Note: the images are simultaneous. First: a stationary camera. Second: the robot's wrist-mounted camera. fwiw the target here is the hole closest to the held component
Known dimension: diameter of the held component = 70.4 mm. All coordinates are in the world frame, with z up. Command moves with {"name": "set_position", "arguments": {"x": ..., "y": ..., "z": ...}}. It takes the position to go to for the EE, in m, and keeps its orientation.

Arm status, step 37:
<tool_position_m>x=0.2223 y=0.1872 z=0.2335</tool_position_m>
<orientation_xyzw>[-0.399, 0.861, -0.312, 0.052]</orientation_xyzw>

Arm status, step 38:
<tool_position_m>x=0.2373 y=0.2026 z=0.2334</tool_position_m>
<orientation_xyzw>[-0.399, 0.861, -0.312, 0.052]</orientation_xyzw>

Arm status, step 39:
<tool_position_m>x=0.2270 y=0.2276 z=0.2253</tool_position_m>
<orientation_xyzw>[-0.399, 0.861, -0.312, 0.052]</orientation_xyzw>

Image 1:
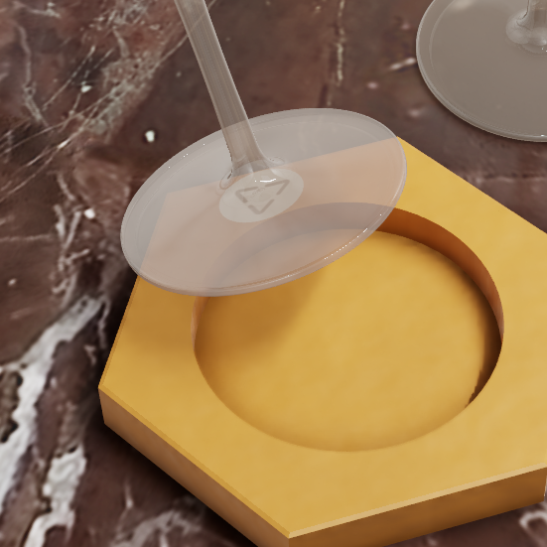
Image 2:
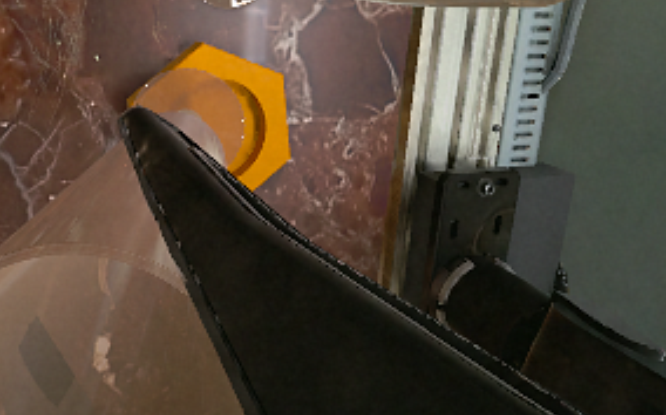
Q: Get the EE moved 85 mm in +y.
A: {"name": "set_position", "arguments": {"x": 0.2270, "y": 0.3126, "z": 0.2253}}
